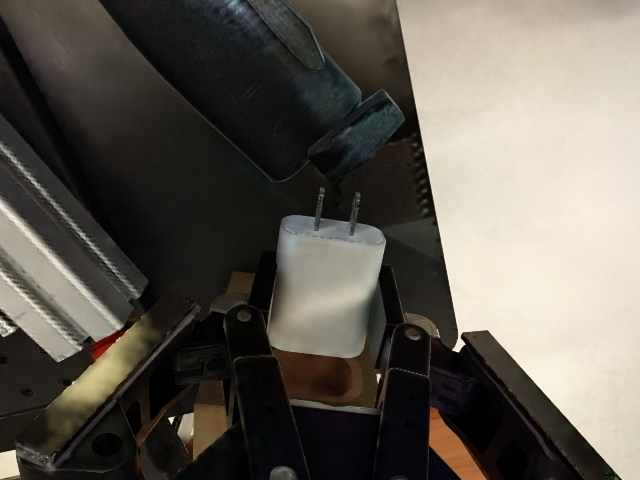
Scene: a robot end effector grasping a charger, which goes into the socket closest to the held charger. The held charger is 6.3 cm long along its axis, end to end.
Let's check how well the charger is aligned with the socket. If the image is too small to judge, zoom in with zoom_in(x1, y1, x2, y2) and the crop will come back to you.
zoom_in(170, 90, 530, 450)
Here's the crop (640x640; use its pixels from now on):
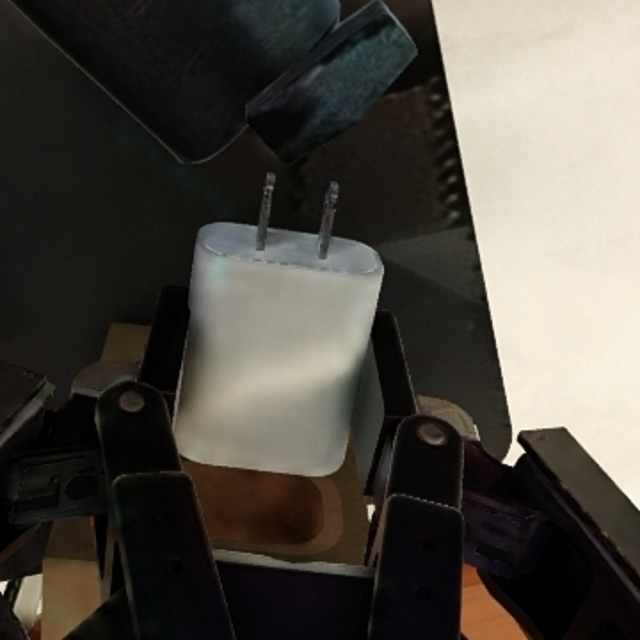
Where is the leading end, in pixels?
(257, 442)
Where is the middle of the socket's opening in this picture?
(237, 500)
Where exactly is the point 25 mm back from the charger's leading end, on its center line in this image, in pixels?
(273, 343)
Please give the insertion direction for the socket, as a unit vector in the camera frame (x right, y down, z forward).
[-0.13, 0.88, 0.46]
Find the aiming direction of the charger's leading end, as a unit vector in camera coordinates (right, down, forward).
[-0.15, 0.92, 0.36]
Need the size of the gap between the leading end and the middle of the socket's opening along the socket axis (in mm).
14
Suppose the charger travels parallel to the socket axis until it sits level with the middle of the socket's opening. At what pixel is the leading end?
(249, 491)
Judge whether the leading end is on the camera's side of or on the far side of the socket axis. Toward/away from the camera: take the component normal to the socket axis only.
far side
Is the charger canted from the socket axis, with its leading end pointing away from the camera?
no
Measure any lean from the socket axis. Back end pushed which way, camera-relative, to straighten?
Toward the camera.
